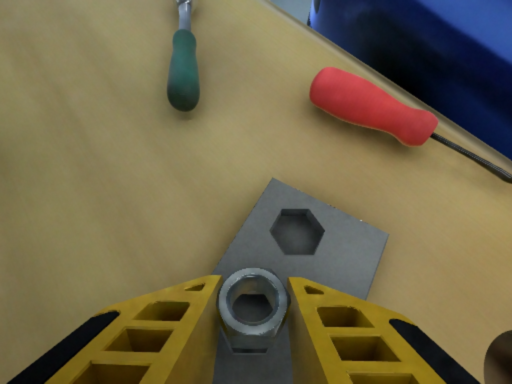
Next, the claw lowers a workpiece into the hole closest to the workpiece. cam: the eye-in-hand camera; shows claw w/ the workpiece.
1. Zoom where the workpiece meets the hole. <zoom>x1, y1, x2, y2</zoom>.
<zoom>170, 234, 320, 384</zoom>
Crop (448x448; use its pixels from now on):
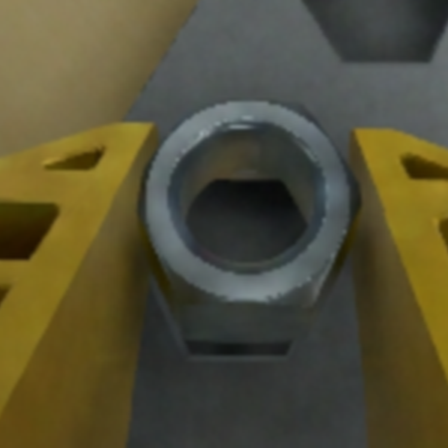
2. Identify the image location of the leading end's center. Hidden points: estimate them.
(246, 236)
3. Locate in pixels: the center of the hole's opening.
(237, 262)
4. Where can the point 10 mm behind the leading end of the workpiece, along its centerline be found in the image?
(247, 196)
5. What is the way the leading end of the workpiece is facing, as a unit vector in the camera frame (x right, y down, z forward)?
[-0.02, 0.74, 0.67]
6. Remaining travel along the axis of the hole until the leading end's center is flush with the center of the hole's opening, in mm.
Unclear from nearly end-on: probably 21 to 34 mm. A look from the side would settle it.
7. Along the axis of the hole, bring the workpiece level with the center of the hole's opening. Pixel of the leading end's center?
(249, 244)
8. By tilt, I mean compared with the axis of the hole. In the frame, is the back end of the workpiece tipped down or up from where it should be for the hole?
up
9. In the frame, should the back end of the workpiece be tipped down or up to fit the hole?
down
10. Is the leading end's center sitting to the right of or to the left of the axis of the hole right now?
Right
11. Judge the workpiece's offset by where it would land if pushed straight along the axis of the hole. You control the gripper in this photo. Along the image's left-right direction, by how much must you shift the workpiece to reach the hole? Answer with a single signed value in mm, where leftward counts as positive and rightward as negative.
+1.7 mm
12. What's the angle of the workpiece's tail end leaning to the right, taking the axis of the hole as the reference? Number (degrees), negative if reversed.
1
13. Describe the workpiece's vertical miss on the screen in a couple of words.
Too far up
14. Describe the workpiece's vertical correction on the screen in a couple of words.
Move it down
